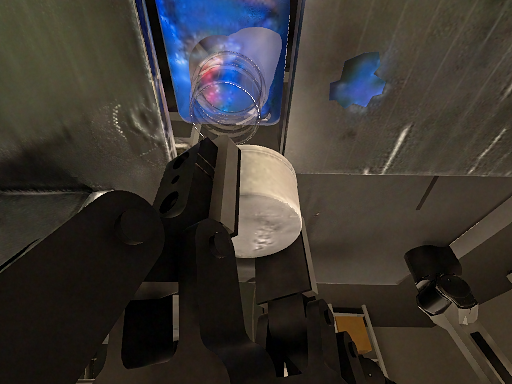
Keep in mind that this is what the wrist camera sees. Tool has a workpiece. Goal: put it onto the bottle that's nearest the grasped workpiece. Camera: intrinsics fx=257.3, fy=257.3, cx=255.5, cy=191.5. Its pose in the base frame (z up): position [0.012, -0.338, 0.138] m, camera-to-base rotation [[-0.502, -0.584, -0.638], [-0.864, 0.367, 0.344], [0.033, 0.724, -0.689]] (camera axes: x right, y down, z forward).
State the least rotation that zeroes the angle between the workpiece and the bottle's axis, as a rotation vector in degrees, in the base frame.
[0, 1, 0]

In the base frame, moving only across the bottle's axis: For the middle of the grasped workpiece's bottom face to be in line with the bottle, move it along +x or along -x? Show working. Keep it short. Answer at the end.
Move right ≈ -10.2 mm, along [-0.57, -0.82, 0.00]
Move farther from the camera ≈ -11.4 mm, along [-0.82, 0.57, 0.00]
x: -10.2 × -0.57 + -11.4 × -0.82 = 15.2 mm
So: +x

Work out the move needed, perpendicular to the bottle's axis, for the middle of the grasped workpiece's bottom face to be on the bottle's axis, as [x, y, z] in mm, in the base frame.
[15.1, 1.8, 0.0]

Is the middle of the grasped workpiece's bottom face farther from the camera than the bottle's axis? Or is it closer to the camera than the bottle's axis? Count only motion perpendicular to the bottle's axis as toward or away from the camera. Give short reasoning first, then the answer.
Leading end at (246, 184), bottle at (225, 117)
Gap along the axis ≈ 32.2 mm
Pushed straight on, it lands at (246, 139)
Its miss has a component of 20.4 px farther from the camera
Scale that way ≈ 1.8 px/mm
Offset = 20.4 / 1.8 = 11.3 mm
So: farther

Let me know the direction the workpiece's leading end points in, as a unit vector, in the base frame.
[0.01, 0.00, -1.00]

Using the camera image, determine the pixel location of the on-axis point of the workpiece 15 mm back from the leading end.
(247, 212)

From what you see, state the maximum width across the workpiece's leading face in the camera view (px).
99

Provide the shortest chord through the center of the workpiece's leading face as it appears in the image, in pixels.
70

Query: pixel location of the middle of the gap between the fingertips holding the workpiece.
(248, 199)

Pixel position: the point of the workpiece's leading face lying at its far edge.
(244, 214)

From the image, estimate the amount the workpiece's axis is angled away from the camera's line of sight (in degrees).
45

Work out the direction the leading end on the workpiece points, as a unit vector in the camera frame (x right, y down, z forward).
[-0.03, -0.73, 0.68]

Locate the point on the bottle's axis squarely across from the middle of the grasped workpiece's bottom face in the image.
(221, 162)
